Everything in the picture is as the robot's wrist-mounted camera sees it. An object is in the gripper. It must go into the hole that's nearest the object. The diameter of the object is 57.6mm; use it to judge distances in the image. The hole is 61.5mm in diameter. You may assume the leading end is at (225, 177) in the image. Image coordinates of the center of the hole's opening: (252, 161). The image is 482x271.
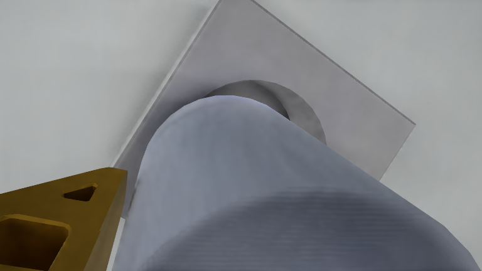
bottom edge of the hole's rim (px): (251, 237)
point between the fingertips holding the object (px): (246, 204)
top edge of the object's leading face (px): (224, 95)
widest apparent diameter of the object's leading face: 165 px
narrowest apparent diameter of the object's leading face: 159 px
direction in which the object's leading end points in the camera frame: [-0.13, -0.12, 0.99]
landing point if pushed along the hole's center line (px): (221, 171)
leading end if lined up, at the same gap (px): (258, 167)
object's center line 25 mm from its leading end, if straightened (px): (241, 201)
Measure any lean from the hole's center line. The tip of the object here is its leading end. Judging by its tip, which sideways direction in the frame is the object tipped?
Right
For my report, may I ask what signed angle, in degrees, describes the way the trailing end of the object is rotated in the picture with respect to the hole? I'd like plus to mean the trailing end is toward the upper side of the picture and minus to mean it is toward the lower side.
+3°
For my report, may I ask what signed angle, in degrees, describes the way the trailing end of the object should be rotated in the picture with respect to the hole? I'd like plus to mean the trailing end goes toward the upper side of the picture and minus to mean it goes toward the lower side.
-3°
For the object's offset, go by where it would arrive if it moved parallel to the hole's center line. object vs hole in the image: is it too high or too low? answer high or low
low
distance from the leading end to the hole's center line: 12.3 mm
